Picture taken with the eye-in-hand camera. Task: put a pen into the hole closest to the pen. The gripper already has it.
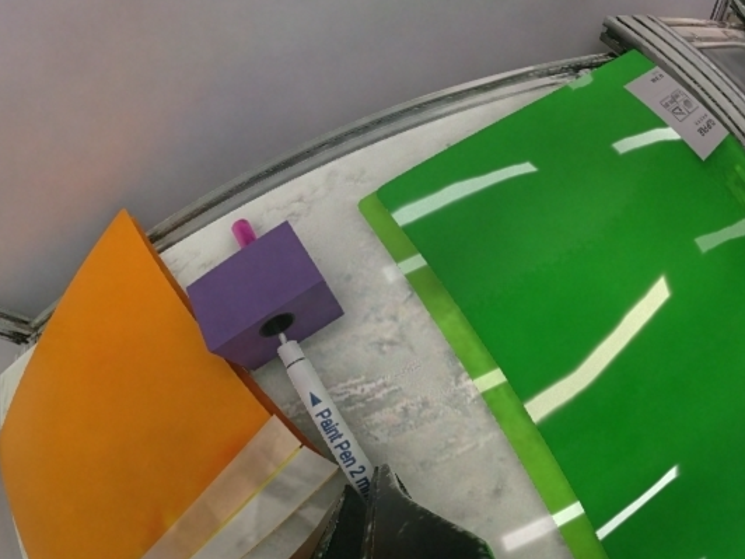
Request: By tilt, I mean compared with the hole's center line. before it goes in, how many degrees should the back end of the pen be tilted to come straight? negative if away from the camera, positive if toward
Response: +5°

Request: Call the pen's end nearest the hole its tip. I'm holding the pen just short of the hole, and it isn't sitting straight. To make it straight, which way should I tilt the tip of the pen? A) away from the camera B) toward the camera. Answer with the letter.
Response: A
